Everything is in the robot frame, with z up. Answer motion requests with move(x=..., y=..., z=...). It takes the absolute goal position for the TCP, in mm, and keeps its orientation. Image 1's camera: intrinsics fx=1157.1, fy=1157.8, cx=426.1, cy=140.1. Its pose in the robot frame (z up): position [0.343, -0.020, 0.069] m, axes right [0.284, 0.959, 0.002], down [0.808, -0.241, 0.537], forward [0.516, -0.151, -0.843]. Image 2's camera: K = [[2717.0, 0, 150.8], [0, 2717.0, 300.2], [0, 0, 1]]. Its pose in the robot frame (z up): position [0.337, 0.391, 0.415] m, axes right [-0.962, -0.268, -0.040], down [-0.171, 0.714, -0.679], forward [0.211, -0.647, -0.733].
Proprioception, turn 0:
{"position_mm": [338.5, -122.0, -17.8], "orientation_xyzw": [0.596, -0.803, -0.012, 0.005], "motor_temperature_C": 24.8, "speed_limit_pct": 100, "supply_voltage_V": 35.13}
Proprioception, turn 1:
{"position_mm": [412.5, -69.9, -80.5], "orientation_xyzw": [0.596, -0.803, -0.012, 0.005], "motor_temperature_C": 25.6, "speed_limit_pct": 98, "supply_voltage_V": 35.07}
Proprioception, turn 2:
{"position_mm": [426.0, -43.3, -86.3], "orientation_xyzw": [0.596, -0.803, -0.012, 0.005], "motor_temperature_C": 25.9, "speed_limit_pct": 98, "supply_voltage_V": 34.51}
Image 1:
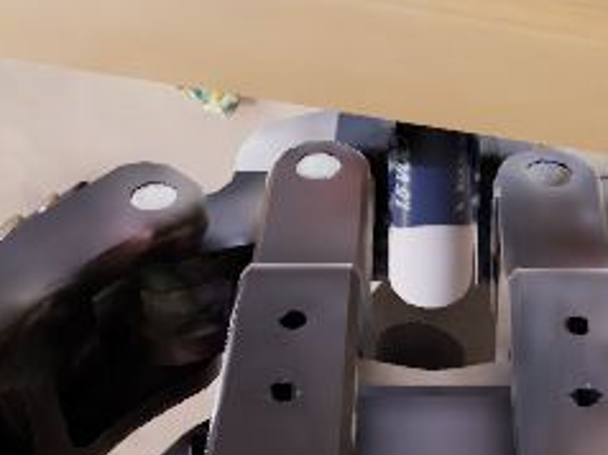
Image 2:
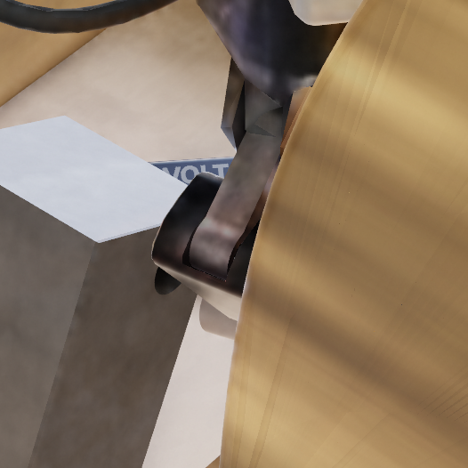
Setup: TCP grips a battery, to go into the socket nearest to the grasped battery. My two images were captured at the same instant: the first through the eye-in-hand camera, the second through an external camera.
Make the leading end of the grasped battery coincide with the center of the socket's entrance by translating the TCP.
move(x=436.1, y=-48.3, z=-80.1)
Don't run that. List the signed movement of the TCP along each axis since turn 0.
[87.5, 78.7, -68.5]
